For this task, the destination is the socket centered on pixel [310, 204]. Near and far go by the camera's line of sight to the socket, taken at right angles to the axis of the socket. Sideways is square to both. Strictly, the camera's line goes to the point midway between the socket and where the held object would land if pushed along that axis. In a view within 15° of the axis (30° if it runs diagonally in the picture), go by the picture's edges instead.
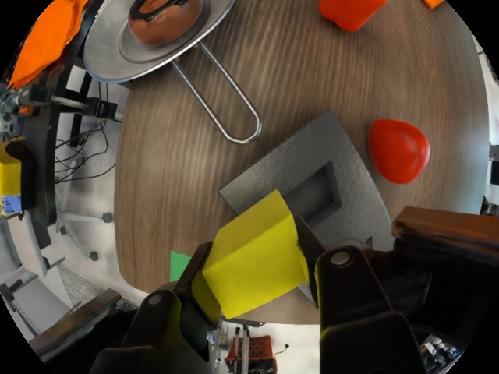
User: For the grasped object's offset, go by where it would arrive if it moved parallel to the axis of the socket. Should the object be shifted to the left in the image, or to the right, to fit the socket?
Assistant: It should be shifted to the right.
